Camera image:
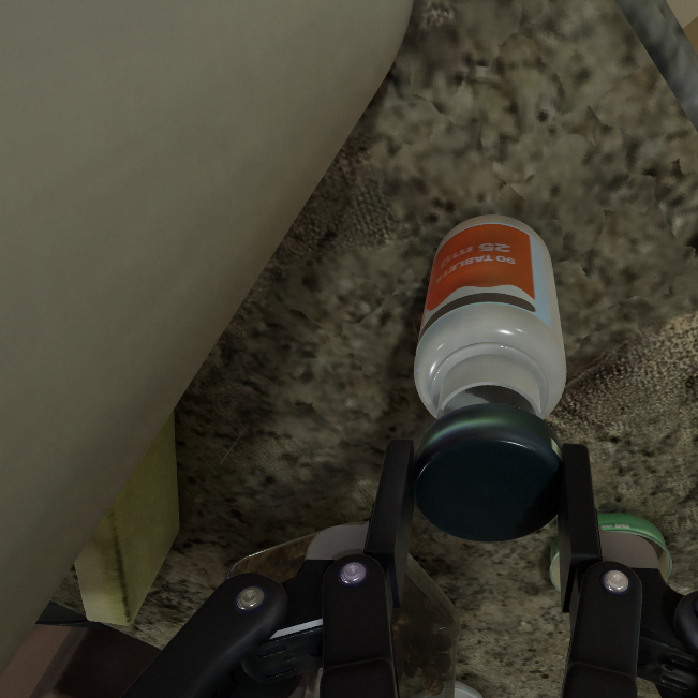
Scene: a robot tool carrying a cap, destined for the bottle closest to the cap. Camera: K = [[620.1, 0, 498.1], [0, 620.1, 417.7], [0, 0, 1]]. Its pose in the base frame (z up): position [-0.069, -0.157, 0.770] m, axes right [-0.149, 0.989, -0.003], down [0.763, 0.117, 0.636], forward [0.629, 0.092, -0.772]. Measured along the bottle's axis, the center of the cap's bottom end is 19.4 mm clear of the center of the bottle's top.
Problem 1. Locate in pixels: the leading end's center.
[489, 459]
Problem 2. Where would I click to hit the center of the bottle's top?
[489, 424]
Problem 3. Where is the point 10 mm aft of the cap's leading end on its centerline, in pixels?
[489, 486]
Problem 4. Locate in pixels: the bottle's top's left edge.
[436, 422]
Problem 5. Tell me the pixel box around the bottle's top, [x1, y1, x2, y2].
[436, 381, 541, 462]
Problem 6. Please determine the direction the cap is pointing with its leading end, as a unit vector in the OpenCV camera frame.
[-0.01, -0.64, 0.76]
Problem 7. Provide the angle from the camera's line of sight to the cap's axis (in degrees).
44°
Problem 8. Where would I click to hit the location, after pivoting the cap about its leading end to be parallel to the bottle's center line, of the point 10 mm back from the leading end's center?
[489, 485]
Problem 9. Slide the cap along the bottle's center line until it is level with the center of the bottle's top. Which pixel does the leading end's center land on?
[490, 414]
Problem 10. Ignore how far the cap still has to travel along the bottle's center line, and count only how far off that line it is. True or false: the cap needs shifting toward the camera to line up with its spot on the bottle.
False
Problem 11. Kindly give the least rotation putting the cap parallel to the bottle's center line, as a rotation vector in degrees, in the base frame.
[1, -1, 0]
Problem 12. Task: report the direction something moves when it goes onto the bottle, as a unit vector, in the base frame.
[0.00, 0.00, -1.00]
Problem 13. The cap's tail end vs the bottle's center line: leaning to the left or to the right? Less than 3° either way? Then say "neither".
neither
